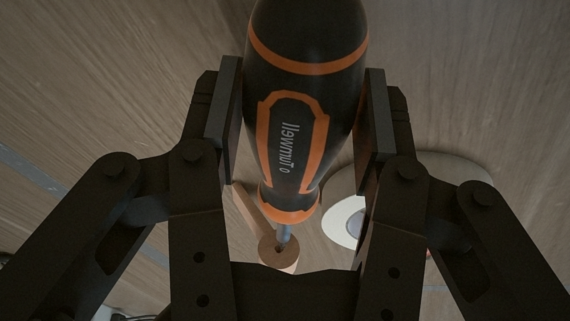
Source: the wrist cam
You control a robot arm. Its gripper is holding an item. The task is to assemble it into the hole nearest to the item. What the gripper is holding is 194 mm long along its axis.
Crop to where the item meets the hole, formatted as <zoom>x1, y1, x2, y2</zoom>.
<zoom>220, 190, 320, 290</zoom>
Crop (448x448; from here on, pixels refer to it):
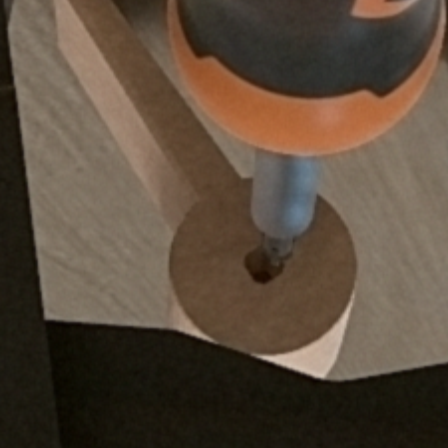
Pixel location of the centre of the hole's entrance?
(263, 263)
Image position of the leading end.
(276, 259)
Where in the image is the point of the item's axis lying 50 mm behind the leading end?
(294, 116)
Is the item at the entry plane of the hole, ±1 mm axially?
No
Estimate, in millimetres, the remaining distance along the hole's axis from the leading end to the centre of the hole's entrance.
6.8 mm
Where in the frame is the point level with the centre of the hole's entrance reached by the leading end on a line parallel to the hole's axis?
(273, 276)
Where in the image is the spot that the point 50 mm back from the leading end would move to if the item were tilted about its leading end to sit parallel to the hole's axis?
(300, 110)
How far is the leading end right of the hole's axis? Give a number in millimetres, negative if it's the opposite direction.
1.6
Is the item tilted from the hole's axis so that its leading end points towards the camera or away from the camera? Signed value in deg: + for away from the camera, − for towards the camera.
1
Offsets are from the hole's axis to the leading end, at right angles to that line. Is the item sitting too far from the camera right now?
No
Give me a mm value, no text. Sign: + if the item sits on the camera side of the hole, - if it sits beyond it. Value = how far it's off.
1.6
